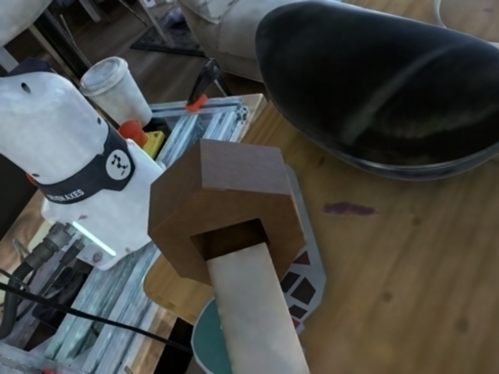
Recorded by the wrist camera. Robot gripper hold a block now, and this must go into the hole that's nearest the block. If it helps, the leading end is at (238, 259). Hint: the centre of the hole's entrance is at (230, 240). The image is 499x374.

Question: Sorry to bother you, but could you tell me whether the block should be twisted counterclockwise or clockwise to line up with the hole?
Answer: Counterclockwise
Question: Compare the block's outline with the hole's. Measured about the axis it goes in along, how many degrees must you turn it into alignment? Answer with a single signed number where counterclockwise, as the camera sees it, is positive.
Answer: +6 degrees
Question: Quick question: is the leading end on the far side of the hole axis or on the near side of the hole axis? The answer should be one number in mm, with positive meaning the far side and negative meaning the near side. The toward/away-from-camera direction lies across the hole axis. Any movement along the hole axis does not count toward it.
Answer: 6.1
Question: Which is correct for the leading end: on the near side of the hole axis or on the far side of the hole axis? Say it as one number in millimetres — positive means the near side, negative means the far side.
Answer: -6.1
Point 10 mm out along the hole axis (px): (233, 261)
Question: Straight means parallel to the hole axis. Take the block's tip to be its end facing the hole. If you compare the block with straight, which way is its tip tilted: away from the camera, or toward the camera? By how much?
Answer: Toward the camera, 5 degrees
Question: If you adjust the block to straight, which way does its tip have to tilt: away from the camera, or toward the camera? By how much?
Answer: Away from the camera, 5 degrees
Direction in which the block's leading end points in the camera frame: [-0.26, -0.75, 0.61]
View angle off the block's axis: 61°
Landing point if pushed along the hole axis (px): (237, 249)
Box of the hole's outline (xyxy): [188, 217, 270, 261]
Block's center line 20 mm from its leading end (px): (251, 304)
